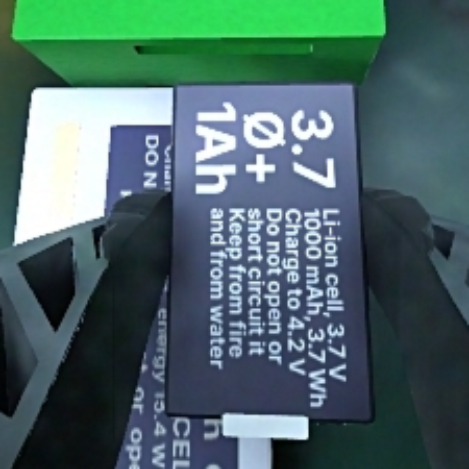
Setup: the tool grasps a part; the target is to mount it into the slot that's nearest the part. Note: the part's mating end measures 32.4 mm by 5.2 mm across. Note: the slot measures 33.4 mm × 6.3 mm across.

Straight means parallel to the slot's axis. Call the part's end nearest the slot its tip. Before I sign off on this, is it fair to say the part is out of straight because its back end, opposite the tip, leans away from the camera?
Yes

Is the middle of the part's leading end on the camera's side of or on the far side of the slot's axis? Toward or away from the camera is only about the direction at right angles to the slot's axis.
camera's side

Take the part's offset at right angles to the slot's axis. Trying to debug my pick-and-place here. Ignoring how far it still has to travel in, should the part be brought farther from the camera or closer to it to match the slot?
Farther
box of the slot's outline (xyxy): [132, 43, 312, 54]
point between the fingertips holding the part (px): (266, 233)
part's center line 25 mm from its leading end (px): (266, 232)
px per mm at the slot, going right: 5.3
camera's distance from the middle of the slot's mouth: 13.0 cm
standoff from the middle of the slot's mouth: 7 mm
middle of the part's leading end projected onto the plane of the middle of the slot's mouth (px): (263, 42)
